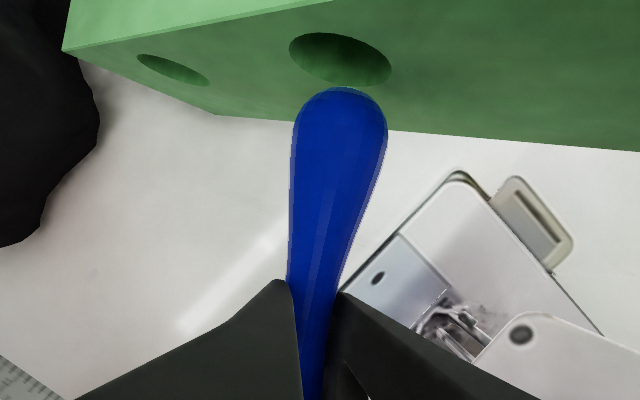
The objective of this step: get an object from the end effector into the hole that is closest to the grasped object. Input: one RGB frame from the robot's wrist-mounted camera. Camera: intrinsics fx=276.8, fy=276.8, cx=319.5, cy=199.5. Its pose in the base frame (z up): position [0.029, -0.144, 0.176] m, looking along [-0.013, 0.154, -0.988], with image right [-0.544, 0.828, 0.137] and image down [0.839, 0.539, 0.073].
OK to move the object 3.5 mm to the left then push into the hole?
Not yet. Tilt the object's tail end 5° away from the viewer, pivoting on its leading end. Then make that move, and push it straight in.

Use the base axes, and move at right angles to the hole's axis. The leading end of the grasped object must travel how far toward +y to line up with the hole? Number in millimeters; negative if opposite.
-3.2

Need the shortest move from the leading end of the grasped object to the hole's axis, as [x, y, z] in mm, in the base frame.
[1.2, -3.2, -0.6]

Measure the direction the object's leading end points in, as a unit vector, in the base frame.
[-0.93, -0.36, -0.10]

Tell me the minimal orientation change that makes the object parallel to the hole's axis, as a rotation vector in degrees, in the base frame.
[-2, 5, -1]

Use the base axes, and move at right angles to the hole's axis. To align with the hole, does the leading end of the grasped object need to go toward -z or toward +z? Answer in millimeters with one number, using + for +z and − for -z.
-0.6
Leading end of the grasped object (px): [348, 92]
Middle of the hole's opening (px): [339, 64]
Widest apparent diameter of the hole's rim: 106 px
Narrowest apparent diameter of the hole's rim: 49 px
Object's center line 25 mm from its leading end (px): [327, 200]
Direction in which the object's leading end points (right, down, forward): [0.20, -0.98, 0.05]
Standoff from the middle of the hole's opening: 5.6 mm
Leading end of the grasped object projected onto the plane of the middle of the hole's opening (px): [354, 67]
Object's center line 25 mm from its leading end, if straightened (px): [323, 199]
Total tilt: 6°
